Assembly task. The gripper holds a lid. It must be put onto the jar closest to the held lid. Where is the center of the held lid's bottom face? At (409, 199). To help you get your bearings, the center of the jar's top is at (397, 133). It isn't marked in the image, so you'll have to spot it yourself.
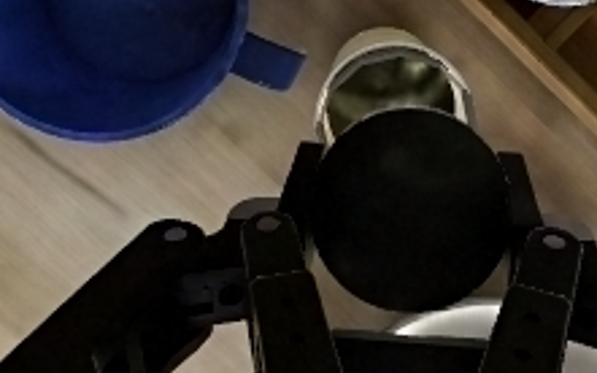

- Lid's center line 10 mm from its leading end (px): (409, 207)
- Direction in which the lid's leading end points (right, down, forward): [0.04, -0.01, 1.00]
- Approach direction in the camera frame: [-0.02, -0.13, 0.99]
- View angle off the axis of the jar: 13 deg
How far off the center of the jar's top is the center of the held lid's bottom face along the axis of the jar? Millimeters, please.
Hard to tell from nearly end-on: about 4 to 24 mm. A look from the side would help.
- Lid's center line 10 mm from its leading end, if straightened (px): (412, 212)
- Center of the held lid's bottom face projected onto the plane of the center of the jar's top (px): (407, 192)
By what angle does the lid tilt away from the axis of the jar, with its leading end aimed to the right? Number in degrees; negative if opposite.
2
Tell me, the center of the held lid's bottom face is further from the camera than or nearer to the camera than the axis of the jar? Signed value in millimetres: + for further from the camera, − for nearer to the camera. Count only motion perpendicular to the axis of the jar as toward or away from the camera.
16.9
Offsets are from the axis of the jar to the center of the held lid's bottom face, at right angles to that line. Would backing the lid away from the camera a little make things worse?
Yes
